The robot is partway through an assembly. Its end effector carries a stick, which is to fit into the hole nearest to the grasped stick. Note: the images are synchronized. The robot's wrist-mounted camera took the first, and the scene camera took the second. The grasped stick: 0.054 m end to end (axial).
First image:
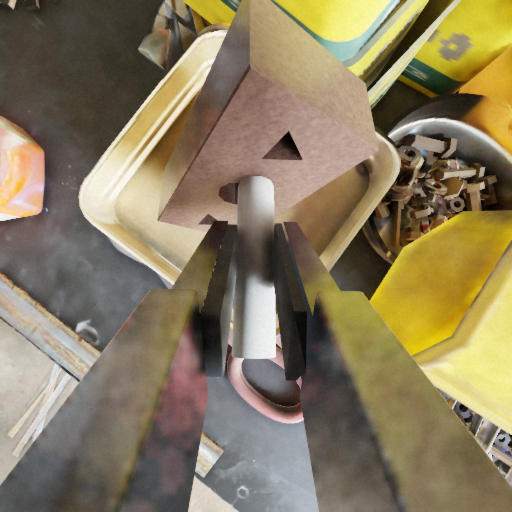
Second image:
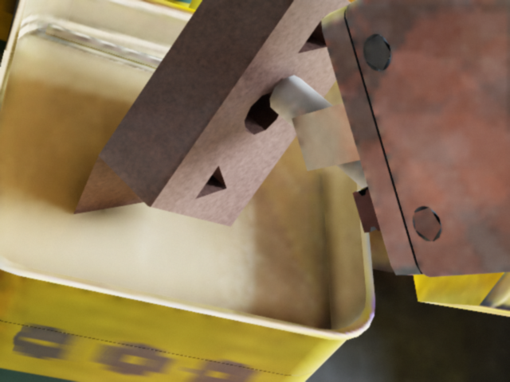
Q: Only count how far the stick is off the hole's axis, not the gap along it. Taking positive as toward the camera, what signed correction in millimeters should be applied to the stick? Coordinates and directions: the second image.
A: +1.0 mm
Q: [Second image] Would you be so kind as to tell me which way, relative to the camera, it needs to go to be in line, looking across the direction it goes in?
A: Toward the camera
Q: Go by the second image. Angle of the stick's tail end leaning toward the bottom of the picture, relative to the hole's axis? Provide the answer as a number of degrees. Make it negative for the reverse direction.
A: 1
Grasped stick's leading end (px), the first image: (255, 186)
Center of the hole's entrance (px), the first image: (238, 194)
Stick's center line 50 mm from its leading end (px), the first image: (253, 339)
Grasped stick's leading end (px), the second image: (285, 92)
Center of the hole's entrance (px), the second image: (263, 113)
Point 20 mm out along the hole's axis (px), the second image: (308, 151)
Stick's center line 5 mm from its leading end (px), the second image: (296, 102)
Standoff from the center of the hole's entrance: 0.7 mm
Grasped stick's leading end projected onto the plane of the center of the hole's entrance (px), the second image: (283, 91)
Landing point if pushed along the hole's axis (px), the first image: (255, 184)
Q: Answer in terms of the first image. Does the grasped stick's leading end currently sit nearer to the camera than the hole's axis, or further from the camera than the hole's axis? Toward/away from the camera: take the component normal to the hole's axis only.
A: Nearer
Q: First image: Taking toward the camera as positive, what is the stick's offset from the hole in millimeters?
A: 6.2 mm
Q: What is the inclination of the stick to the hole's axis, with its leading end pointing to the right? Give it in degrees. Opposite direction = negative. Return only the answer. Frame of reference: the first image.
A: 1
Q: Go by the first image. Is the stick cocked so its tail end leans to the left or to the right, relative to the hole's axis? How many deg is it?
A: Left, 1°
